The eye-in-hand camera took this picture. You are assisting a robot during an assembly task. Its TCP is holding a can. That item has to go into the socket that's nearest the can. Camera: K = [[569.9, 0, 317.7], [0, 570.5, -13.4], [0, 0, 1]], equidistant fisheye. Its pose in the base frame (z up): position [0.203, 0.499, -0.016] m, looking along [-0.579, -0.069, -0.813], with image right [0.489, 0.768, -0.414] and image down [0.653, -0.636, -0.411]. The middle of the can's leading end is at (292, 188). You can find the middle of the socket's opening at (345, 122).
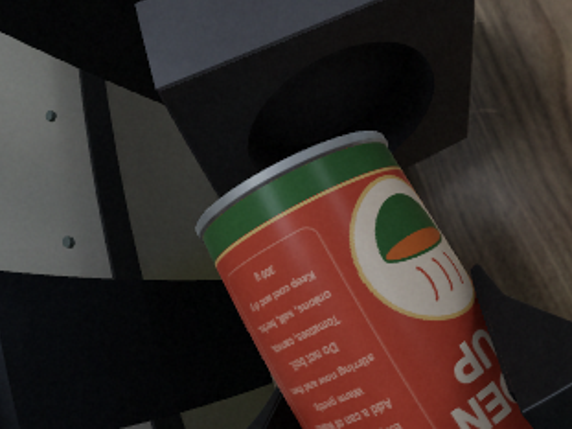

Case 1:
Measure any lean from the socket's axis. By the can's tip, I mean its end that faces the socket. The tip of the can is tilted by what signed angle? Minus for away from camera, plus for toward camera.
+18.1°
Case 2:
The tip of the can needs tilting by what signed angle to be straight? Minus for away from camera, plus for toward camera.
-18.1°
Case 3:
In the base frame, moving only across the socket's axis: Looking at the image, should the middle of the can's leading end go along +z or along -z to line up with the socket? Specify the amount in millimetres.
6.1 mm -z
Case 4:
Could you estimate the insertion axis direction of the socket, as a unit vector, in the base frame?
[-0.97, 0.00, -0.22]
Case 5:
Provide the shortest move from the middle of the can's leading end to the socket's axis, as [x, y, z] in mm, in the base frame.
[1.4, 24.7, -6.1]
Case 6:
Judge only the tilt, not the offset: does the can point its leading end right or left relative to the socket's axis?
left
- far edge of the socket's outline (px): (365, 170)
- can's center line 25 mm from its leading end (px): (329, 256)
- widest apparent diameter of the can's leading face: 210 px
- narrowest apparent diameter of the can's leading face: 51 px
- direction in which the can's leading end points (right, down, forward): [-0.47, -0.73, 0.50]
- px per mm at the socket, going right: 3.0
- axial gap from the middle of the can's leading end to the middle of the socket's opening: 12.4 mm
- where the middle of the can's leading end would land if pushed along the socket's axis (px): (279, 159)
